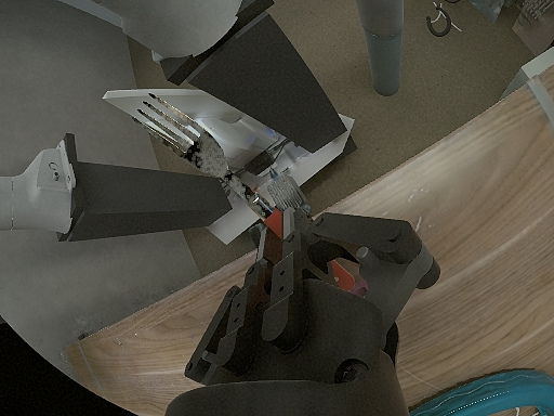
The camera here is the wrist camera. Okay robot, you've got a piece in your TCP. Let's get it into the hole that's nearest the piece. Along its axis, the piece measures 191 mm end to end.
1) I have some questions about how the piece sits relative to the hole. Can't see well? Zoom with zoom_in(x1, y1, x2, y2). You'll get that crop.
zoom_in(290, 230, 400, 340)
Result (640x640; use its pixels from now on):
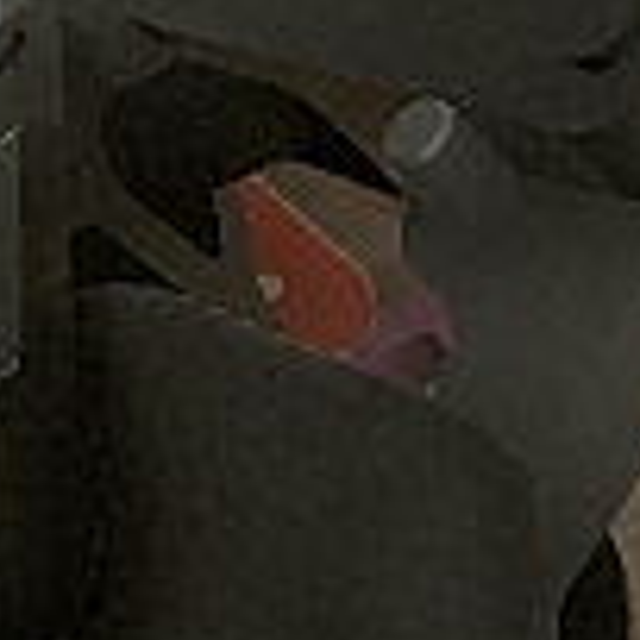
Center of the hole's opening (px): (389, 383)
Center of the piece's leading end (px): (344, 342)
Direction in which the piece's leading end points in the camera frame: [0.71, 0.67, 0.24]
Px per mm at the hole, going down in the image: 7.2
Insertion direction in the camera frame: [0.70, 0.69, 0.19]
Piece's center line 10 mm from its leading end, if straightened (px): (299, 300)
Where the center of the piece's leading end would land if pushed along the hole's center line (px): (393, 388)
